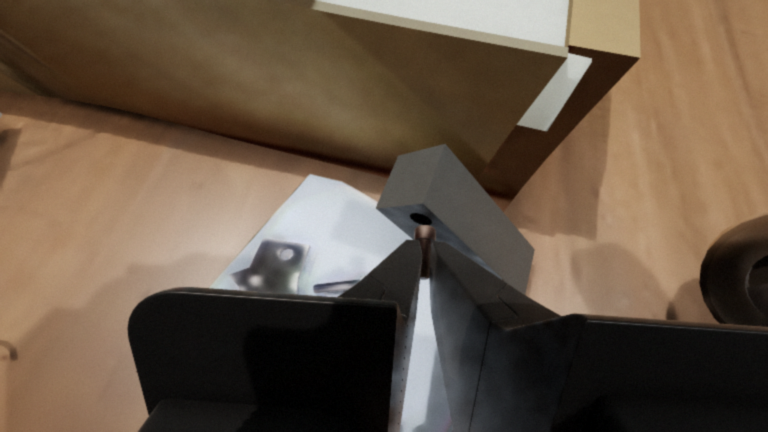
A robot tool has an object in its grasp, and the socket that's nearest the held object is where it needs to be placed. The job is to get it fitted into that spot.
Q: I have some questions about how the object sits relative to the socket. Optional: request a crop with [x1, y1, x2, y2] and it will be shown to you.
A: [380, 180, 490, 290]
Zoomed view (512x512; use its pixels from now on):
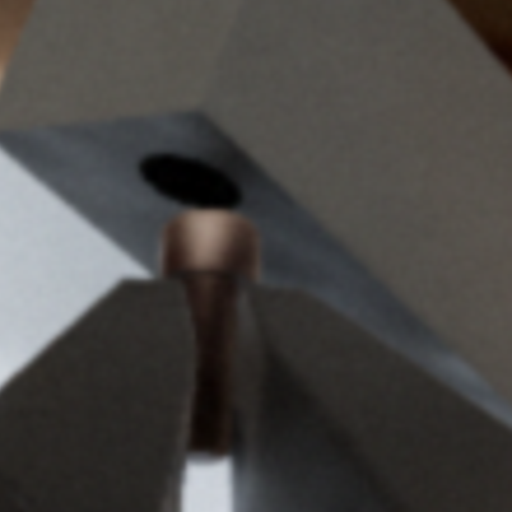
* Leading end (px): (211, 225)
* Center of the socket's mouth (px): (190, 183)
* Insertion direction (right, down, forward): [0.35, -0.84, 0.40]
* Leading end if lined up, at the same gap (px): (178, 215)
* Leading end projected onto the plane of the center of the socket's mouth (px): (223, 192)
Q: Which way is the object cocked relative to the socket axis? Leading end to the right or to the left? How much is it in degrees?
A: Left, 16 degrees
